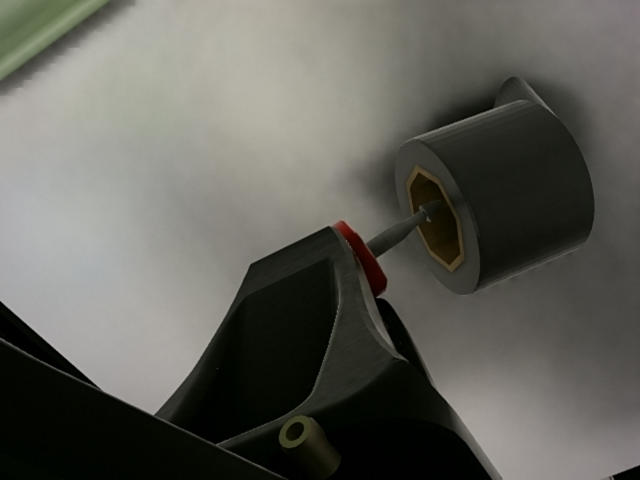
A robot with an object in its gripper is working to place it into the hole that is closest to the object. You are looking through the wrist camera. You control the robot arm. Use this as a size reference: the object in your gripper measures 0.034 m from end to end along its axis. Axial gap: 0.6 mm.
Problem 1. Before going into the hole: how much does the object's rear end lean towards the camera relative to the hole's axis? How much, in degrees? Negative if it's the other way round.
-10
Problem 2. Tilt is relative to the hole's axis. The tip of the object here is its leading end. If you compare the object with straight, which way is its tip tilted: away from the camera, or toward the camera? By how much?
Toward the camera, 10 degrees
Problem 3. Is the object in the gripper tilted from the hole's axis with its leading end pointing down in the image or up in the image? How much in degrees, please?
Up, 13 deg
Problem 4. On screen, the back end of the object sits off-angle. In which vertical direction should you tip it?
Up
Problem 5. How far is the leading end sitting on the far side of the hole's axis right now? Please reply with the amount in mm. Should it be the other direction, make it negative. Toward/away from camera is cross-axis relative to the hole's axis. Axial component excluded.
-8.7
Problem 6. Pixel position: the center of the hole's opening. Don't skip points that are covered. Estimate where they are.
(434, 219)
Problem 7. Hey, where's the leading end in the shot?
(441, 202)
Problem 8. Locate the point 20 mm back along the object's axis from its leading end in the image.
(365, 254)
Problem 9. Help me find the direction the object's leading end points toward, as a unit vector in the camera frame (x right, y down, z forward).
[0.83, -0.56, 0.07]
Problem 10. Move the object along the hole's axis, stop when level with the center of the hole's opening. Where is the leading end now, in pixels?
(444, 201)
